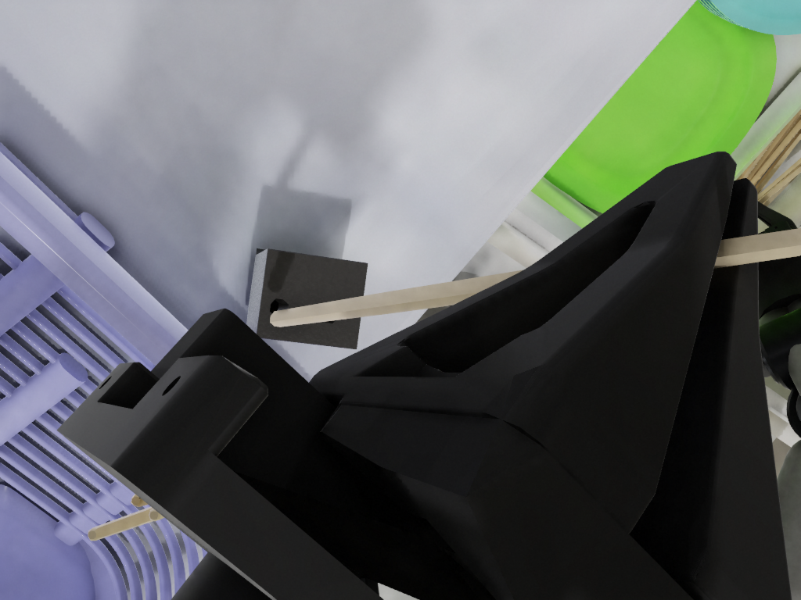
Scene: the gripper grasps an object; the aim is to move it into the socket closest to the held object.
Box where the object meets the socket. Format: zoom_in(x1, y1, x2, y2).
zoom_in(210, 260, 310, 360)
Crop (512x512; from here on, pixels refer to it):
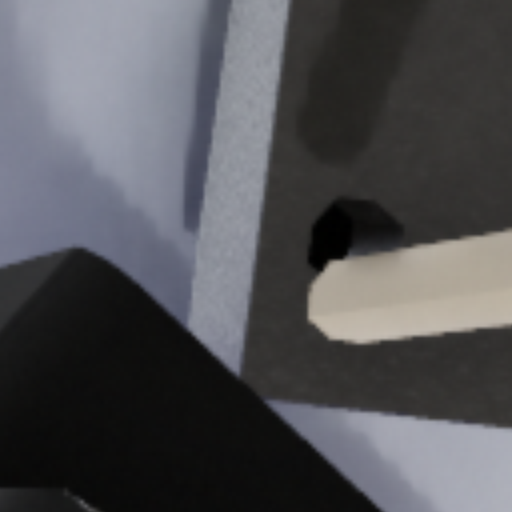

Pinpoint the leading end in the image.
(341, 302)

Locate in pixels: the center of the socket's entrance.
(355, 244)

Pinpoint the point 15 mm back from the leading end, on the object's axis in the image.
(412, 292)

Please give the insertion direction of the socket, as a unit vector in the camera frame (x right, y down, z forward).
[-0.25, -0.01, 0.97]

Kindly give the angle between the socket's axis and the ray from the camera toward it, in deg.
6

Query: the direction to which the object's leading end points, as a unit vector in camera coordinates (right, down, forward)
[-0.47, 0.07, 0.88]

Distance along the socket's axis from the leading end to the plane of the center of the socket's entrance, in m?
Unclear from nearly end-on: about 0.0160 to 0.0500 m. A look from the side would settle it.

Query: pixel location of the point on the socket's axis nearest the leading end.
(384, 249)

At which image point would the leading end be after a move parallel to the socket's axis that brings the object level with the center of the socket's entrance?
(315, 294)

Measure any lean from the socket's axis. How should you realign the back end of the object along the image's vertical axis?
Tilt it down

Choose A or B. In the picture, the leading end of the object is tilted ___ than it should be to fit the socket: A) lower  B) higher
A

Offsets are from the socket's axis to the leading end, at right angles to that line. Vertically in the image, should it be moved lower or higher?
Higher

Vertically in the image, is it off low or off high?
Low

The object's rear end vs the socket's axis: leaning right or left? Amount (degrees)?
13 degrees right

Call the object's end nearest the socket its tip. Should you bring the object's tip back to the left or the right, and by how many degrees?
The right, 13°
